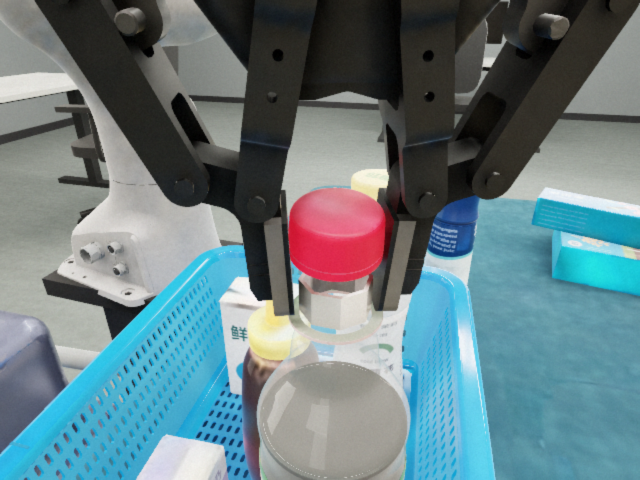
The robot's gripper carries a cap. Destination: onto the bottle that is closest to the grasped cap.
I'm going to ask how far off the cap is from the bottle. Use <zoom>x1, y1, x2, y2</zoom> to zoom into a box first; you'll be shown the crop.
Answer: <zoom>280, 160, 440, 320</zoom>
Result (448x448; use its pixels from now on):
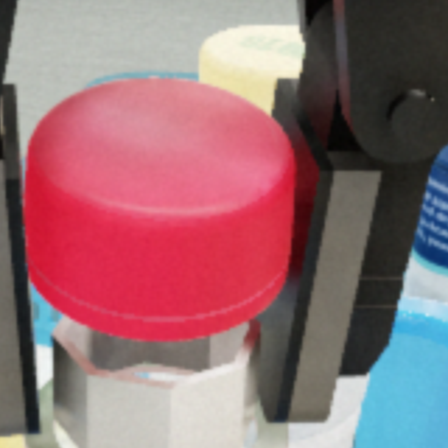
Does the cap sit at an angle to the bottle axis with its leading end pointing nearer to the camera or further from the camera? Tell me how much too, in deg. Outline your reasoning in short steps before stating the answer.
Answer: If it were straight, the cap would be seen about 62° from end-on
It's seen about 51° from end-on
Its top leans 62 - 51 = 11° nearer to the camera, so its leading end points further from the camera
Answer: 11° further
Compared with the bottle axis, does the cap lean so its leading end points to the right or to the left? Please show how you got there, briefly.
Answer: Leading end at (155, 252)
10 mm back along its center line: (159, 182)
If it were straight, that would be at (156, 174)
The difference has a component of 2.7 px to the right
At about 8.96 px/mm, that's 2.7 / 8.96 = 0.3 mm
Its top leans asin(0.3 / 10) = 2° that way, so its leading end points to the left
Answer: left
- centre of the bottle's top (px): (157, 328)
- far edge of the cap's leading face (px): (157, 176)
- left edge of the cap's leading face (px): (23, 246)
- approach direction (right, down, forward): [0.00, 0.89, 0.45]
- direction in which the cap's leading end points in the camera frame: [-0.02, 0.79, 0.61]
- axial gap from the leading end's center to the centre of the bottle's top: 10.2 mm
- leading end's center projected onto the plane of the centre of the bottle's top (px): (153, 327)
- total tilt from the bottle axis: 11°
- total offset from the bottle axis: 0.6 mm
